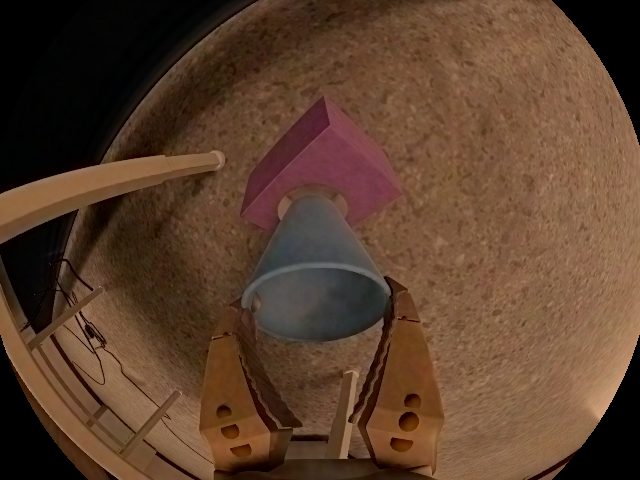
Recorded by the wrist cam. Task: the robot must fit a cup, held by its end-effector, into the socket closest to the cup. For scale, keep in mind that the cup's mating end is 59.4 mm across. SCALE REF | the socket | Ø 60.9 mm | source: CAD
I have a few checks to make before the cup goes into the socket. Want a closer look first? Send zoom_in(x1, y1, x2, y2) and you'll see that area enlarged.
zoom_in(150, 100, 430, 380)
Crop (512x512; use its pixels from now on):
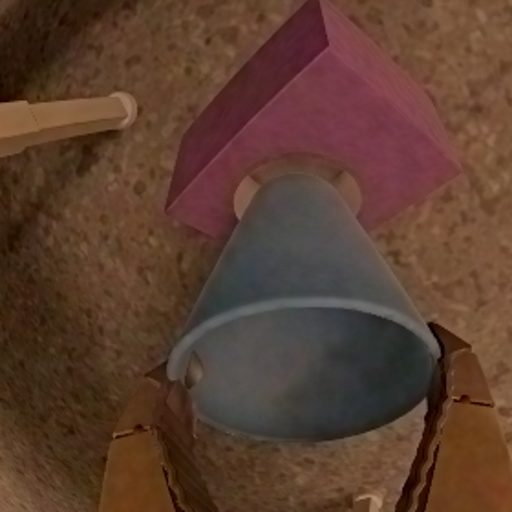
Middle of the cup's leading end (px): (296, 210)
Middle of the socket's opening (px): (297, 205)
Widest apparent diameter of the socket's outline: 128 px
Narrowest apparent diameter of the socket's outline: 87 px
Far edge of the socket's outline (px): (299, 244)
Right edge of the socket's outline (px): (361, 203)
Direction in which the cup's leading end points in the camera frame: [-0.05, -0.67, 0.74]
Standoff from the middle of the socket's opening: 6.9 mm
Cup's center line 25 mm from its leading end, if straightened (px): (298, 254)
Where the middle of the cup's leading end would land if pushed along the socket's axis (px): (295, 199)

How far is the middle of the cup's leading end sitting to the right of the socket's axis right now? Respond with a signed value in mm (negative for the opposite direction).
-0.8

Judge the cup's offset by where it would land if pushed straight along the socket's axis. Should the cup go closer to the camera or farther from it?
Farther

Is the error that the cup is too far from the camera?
No

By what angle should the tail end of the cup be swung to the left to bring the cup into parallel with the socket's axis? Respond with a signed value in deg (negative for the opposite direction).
0.0

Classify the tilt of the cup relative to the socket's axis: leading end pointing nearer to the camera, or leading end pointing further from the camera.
Further

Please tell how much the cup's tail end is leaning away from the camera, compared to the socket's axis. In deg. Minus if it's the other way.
-12.2
